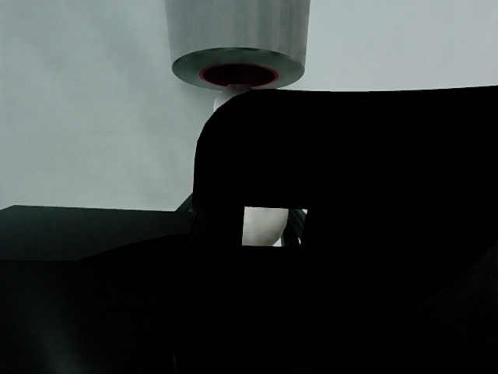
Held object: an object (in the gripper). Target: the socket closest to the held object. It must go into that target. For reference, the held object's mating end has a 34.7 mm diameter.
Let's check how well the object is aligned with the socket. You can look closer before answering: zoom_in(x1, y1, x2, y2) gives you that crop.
zoom_in(170, 0, 330, 160)
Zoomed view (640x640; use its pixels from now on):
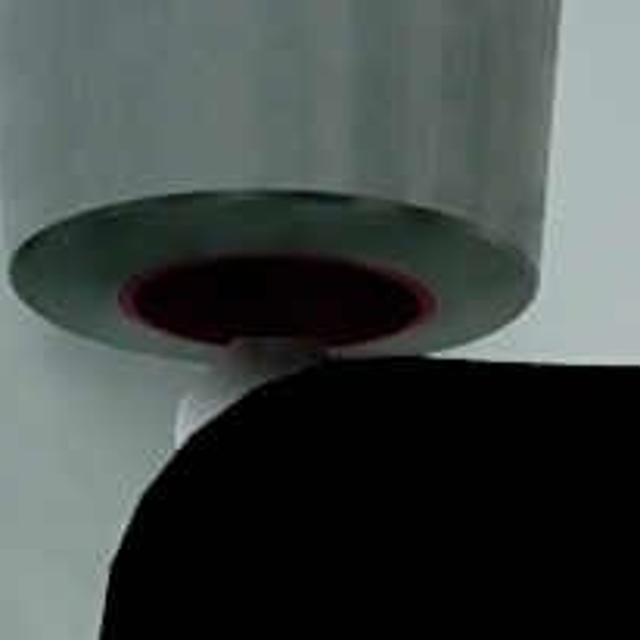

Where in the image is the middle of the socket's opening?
(278, 312)

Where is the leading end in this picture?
(276, 337)

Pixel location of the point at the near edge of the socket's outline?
(278, 258)

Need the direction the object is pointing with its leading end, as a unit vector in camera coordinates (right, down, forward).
[0.01, -0.86, -0.51]

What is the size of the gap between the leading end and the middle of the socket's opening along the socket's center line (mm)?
3.6

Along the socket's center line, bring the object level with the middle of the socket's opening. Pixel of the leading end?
(275, 302)

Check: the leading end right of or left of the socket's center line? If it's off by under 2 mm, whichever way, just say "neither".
neither

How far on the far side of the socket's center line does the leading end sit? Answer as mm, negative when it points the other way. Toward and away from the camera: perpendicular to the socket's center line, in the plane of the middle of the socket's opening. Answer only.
-3.8

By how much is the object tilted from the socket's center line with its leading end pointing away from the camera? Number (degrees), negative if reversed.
-14

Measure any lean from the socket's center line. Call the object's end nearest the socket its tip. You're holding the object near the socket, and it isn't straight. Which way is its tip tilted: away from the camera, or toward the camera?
toward

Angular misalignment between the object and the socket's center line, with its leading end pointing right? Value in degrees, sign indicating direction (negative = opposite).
0
